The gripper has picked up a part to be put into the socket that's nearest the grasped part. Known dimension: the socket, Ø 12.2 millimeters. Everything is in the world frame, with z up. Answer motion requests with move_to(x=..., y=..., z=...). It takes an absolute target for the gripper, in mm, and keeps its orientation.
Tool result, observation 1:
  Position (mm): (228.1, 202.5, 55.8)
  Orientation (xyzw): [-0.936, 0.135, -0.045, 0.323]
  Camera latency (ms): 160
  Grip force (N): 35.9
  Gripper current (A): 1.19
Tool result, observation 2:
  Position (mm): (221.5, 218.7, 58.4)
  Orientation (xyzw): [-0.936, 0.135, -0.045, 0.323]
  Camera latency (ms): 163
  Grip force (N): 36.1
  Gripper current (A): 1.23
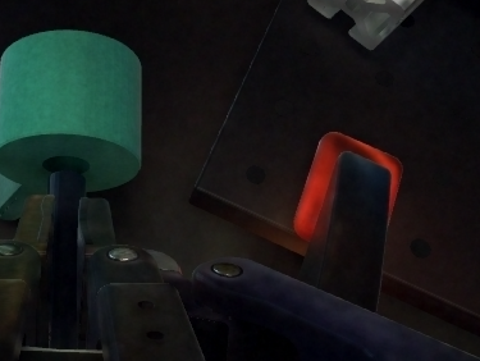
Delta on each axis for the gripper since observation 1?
(-6.6, 16.2, 2.6)
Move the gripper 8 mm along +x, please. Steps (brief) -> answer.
Now at (221.5, 218.7, 58.4)
Move by (8.0, 0.0, 0.0)
x: 221.5 + 8.0 = 229.5
y: 218.7 + 0.0 = 218.7
z: 58.4 + 0.0 = 58.4
Answer: move_to(x=229.5, y=218.7, z=58.4)
